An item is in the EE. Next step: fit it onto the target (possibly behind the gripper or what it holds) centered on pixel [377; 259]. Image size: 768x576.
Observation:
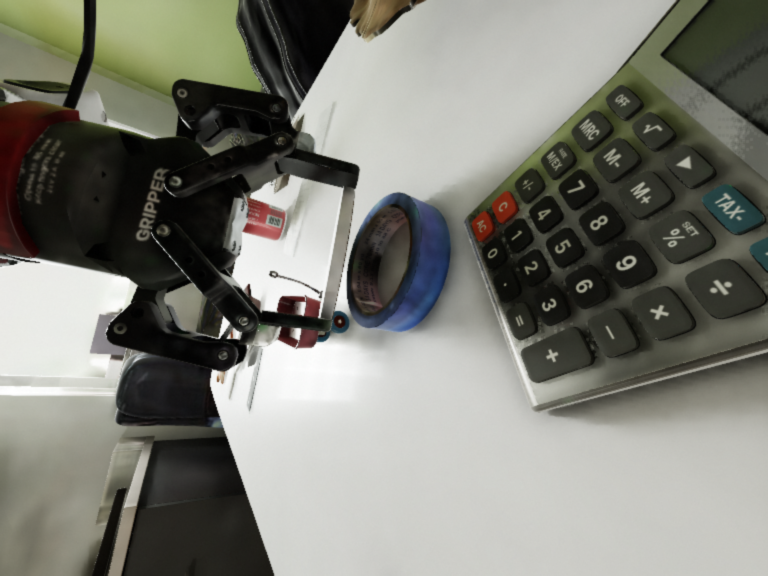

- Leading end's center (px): [340, 260]
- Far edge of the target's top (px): [349, 252]
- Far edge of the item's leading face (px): [338, 256]
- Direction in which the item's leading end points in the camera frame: [0.96, 0.18, 0.20]
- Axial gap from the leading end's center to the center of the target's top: 21 mm
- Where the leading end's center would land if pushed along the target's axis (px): [365, 267]
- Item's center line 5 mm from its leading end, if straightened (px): [334, 258]
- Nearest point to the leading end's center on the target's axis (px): [351, 251]
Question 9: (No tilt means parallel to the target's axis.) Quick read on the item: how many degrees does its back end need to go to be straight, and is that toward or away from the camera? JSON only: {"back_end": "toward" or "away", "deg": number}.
{"back_end": "toward", "deg": 20}
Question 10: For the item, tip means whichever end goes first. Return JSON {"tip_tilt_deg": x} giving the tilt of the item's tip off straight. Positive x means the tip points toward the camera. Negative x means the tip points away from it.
{"tip_tilt_deg": 20}
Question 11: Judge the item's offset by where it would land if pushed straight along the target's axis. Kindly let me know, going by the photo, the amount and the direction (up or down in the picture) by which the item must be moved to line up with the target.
Up, 8 mm
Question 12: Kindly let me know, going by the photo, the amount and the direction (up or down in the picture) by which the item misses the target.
Down, 8 mm
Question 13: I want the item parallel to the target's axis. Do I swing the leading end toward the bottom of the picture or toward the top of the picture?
Down
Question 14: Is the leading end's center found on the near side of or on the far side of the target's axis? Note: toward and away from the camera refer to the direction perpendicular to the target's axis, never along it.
Far side
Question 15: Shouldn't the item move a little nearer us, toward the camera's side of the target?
Yes
